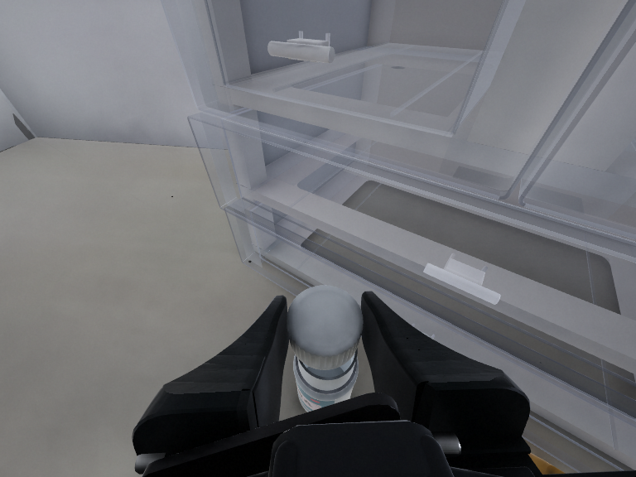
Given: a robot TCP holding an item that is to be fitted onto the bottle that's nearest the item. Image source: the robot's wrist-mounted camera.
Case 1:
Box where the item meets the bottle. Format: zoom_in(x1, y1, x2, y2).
zoom_in(270, 260, 420, 410)
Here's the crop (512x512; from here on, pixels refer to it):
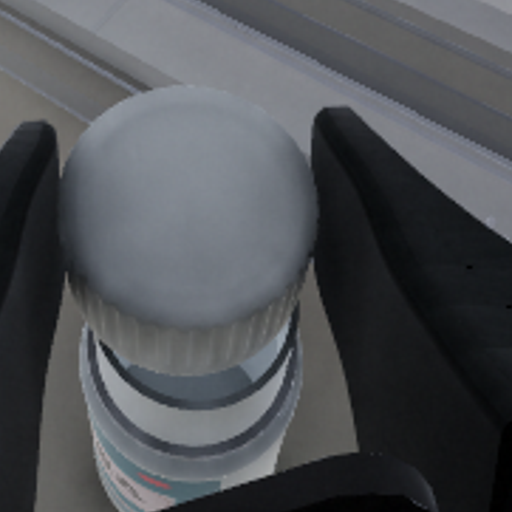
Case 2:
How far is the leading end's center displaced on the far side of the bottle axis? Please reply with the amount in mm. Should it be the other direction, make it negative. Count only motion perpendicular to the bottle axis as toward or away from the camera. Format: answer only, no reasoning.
6
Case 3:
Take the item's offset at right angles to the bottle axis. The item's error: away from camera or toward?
Away from the camera.
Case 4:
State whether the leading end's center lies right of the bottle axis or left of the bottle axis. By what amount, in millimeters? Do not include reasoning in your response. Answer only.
left, 2 mm
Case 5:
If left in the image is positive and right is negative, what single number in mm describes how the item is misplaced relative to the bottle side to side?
+2 mm
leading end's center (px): (184, 250)
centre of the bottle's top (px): (194, 295)
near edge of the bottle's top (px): (188, 411)
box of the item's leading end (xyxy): [65, 145, 304, 377]
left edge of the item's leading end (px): (67, 240)
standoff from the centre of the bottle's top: 2 mm
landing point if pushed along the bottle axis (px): (184, 257)
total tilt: 1°
